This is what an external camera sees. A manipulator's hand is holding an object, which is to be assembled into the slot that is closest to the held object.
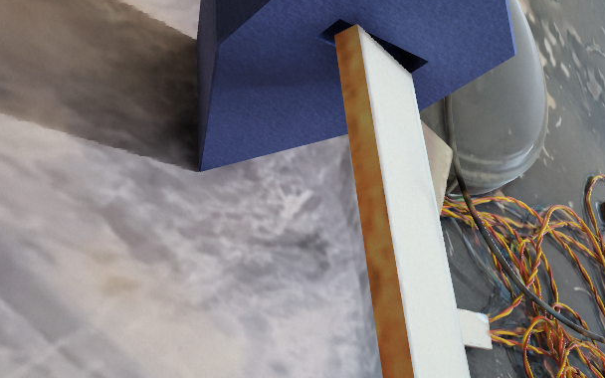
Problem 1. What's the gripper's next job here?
Roll the object 16.6° anticlockwise, as seen from its tail end. Then guide it straight in.
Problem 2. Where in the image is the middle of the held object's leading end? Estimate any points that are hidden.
(374,55)
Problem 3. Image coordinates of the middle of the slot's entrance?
(374,50)
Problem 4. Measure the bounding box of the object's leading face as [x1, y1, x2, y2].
[334, 23, 411, 82]
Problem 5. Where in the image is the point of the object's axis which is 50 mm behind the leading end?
(409,259)
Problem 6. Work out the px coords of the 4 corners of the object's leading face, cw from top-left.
(334,34), (357,23), (411,74), (390,82)
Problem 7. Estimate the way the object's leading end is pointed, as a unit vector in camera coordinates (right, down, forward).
[-0.11, -0.89, 0.45]
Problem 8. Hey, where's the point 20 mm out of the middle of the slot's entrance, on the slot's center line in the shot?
(385,123)
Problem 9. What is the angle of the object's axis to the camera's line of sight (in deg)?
57.3°
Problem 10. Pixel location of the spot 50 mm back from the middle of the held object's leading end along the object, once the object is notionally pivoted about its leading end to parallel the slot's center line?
(407,257)
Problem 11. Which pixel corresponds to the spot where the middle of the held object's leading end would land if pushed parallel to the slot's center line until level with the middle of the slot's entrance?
(373,49)
